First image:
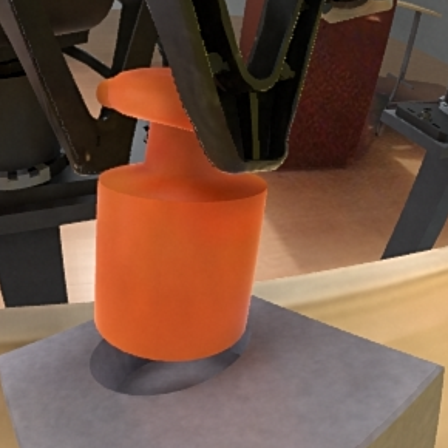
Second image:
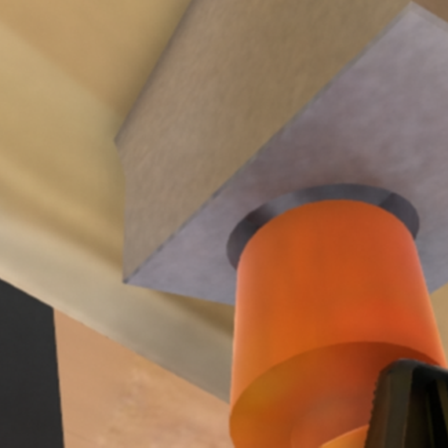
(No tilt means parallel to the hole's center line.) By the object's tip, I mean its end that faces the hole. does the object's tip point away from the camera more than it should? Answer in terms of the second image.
yes
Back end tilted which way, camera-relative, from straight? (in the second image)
Toward the camera.
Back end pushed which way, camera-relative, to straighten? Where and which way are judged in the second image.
Away from the camera.
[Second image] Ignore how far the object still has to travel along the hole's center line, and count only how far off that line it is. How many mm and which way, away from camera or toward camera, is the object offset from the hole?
2 mm toward the camera.
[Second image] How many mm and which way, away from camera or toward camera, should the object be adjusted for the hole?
2 mm away from the camera.
